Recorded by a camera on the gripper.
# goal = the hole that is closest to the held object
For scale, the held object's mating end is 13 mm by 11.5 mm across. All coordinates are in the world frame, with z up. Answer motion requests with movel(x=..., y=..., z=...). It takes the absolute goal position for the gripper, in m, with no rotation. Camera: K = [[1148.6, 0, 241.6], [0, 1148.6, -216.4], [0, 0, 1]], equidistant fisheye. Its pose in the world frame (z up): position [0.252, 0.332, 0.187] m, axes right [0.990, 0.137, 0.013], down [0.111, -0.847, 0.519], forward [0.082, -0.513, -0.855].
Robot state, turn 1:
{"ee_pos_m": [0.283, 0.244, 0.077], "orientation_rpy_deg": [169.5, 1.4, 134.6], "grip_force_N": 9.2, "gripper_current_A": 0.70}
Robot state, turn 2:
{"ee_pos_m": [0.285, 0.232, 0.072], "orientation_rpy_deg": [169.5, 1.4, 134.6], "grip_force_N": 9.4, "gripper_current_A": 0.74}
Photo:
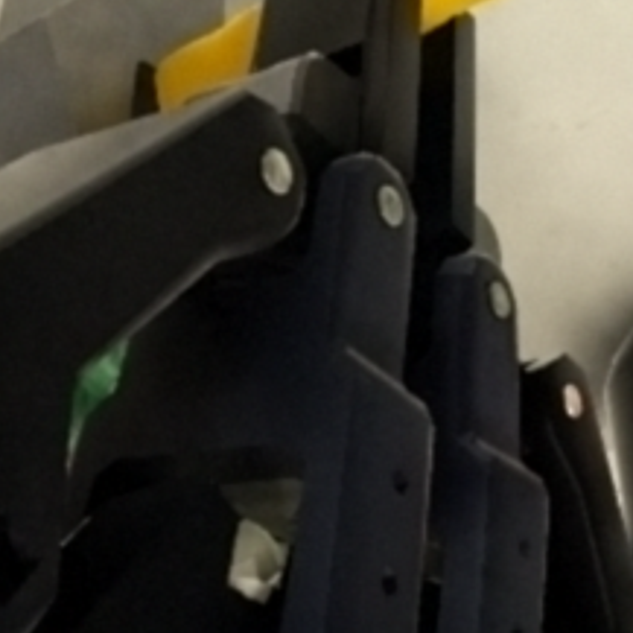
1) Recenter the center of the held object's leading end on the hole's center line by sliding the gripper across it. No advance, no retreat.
movel(x=0.285, y=0.232, z=0.072)
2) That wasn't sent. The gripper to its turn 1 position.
movel(x=0.283, y=0.244, z=0.077)
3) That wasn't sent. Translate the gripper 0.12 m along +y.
movel(x=0.285, y=0.352, z=0.072)
